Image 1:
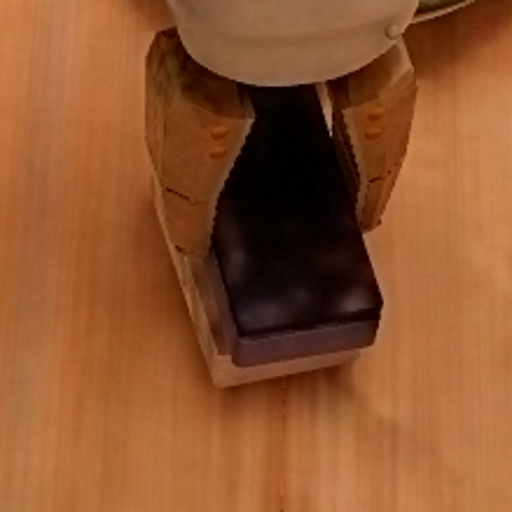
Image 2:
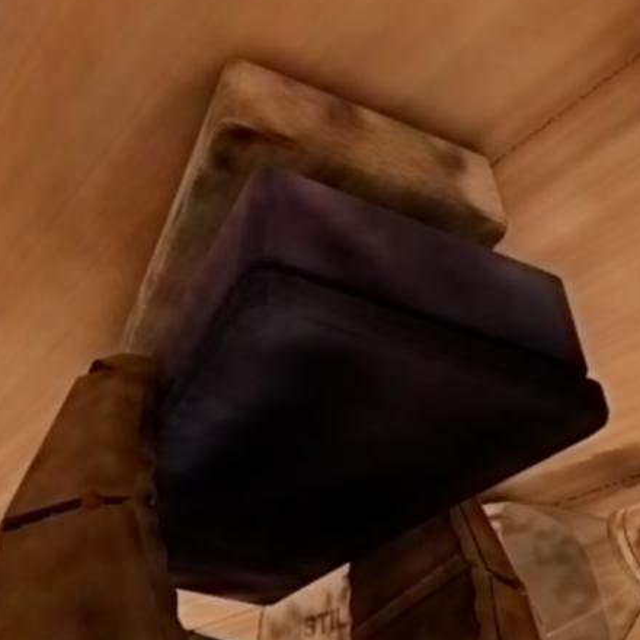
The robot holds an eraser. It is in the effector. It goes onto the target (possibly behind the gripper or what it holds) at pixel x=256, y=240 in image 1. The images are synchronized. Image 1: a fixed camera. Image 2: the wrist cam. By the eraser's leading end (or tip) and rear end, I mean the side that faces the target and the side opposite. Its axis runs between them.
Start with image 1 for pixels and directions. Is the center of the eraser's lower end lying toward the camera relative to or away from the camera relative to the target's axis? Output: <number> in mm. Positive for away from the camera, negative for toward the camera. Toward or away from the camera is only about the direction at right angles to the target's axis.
-3.1
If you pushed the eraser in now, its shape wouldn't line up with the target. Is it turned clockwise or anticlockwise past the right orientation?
It's turned clockwise past it.
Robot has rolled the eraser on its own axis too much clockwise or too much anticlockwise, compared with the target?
clockwise
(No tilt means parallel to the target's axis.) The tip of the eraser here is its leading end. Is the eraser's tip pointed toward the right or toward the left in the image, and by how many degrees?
Toward the left, 1.8°
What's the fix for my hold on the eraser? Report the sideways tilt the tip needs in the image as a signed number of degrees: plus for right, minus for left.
1.8°
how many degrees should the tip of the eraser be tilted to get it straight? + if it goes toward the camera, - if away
+3.1°
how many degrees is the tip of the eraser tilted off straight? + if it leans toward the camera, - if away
-3.1°
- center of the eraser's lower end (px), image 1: (266, 228)
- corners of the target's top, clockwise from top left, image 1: (149, 155), (292, 128), (367, 328), (218, 358)
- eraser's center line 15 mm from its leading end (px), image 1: (270, 208)
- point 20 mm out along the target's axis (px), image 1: (259, 210)
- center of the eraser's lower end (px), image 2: (268, 394)
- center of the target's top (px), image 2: (268, 340)
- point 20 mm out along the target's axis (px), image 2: (264, 409)
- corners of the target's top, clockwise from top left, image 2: (218, 114), (520, 228), (296, 467), (98, 416)
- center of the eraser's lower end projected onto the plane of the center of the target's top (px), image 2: (270, 353)
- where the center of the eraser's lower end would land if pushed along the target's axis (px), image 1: (264, 247)
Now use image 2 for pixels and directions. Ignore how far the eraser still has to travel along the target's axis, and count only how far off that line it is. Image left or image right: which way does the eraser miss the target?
Image right
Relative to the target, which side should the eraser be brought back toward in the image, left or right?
Left
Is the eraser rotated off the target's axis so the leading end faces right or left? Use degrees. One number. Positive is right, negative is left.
+0.7
